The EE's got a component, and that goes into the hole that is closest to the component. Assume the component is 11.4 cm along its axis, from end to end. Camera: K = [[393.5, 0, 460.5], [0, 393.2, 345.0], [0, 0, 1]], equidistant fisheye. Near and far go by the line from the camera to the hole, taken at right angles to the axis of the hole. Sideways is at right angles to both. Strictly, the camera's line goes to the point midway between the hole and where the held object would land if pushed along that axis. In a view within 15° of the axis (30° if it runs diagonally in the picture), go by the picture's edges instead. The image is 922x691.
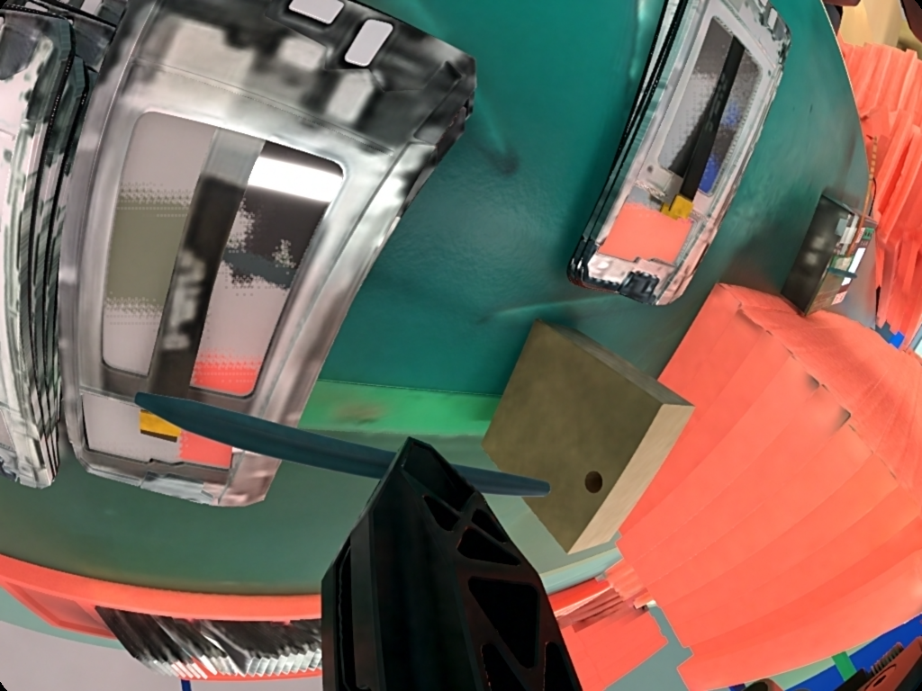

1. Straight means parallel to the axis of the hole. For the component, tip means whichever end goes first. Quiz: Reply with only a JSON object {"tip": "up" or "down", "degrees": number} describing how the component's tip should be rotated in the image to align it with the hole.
{"tip": "up", "degrees": 8}
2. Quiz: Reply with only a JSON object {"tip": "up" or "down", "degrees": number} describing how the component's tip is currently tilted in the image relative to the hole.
{"tip": "down", "degrees": 8}
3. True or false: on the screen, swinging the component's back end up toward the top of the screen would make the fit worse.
True
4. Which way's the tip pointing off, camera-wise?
Away from the camera.
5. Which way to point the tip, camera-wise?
Toward the camera.
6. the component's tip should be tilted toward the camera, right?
yes
